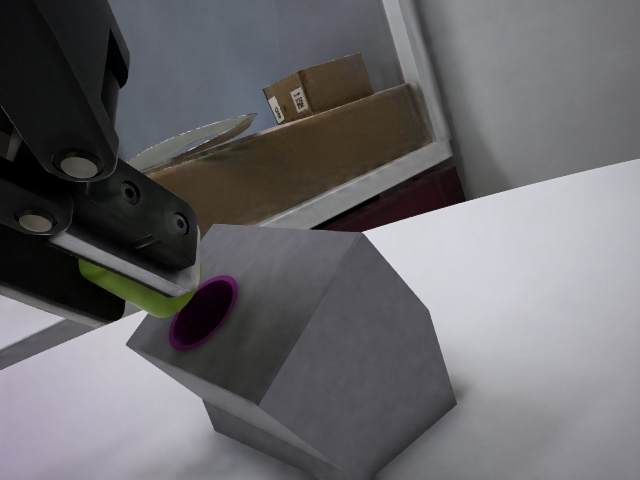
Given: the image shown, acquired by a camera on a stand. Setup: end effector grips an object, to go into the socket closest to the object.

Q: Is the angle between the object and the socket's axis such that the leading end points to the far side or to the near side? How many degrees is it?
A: 9.3 degrees to the far side
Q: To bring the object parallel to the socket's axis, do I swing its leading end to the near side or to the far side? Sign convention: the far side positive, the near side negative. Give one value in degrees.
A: -9.3
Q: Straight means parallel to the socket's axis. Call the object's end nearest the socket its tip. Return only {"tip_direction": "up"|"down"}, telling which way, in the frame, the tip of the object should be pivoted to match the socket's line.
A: {"tip_direction": "down"}
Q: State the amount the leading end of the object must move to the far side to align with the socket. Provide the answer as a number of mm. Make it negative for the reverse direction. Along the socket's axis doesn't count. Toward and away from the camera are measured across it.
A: -2
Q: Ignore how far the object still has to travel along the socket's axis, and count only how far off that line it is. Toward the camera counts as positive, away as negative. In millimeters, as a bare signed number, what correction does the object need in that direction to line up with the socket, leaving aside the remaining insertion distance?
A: 2
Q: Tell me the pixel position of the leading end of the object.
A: (175, 284)
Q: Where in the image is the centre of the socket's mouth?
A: (202, 311)
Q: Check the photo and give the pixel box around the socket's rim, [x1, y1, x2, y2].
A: [173, 280, 232, 345]
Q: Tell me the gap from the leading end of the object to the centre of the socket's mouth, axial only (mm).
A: 11
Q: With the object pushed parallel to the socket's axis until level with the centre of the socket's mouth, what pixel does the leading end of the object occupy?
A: (202, 307)
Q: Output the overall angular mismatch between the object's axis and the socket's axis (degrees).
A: 11.4
